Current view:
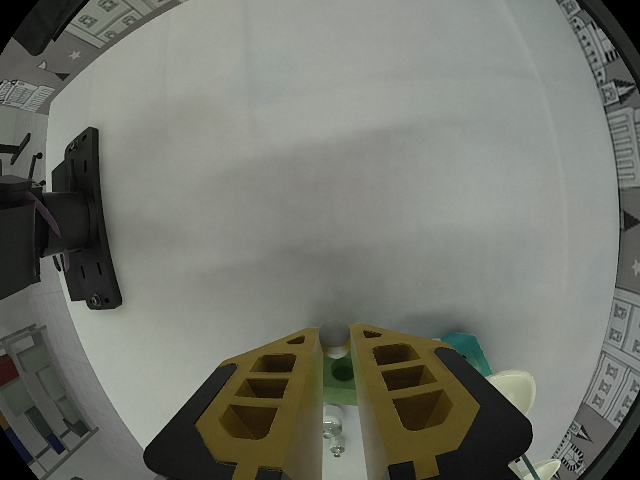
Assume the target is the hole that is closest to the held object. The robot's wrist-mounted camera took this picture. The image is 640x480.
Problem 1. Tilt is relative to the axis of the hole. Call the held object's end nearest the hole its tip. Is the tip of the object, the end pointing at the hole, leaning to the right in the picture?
Yes
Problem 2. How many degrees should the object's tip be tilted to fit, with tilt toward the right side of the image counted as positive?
-3°
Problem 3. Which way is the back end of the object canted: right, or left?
It's canted left.
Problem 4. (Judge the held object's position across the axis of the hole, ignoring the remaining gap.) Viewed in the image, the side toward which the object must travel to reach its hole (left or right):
Right
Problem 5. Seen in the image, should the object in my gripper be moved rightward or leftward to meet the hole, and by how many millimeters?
Rightward, 3.2 mm
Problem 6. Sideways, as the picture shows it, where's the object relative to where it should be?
Too far left
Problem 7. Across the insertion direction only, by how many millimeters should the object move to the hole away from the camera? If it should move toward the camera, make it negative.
+4.0 mm
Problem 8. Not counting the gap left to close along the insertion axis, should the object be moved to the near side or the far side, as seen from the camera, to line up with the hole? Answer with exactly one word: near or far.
far
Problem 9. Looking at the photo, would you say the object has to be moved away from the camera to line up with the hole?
Yes
